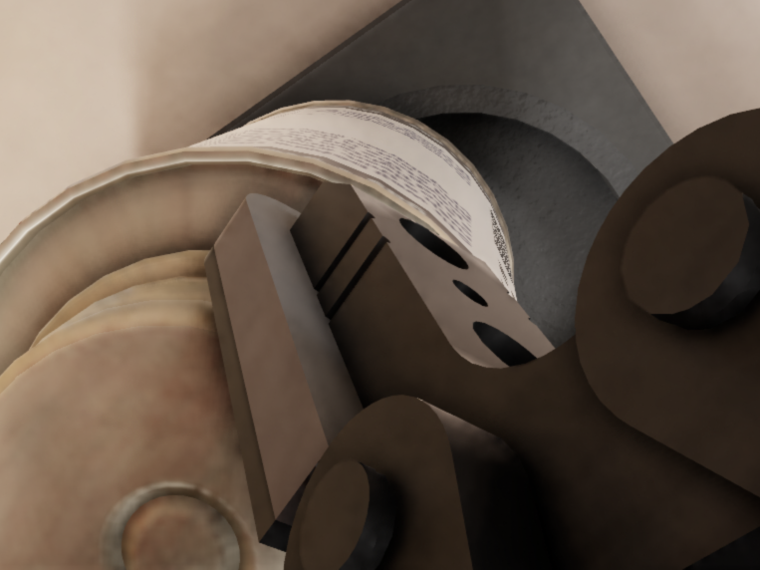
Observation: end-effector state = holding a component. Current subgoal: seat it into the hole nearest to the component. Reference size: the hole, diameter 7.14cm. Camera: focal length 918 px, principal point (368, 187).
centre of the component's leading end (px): (337, 274)
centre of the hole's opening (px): (462, 292)
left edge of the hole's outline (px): (284, 288)
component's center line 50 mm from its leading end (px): (286, 365)
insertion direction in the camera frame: [0.10, -0.16, 0.98]
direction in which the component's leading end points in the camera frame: [0.11, -0.15, 0.98]
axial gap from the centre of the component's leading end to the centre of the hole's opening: 11 mm
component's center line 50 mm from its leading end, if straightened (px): (288, 366)
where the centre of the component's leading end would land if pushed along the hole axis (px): (344, 260)
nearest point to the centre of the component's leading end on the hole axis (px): (462, 308)

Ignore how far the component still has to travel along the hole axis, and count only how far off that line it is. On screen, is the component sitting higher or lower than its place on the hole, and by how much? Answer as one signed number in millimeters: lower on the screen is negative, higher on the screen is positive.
+6 mm

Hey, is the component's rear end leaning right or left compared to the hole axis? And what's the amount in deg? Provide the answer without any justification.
0°
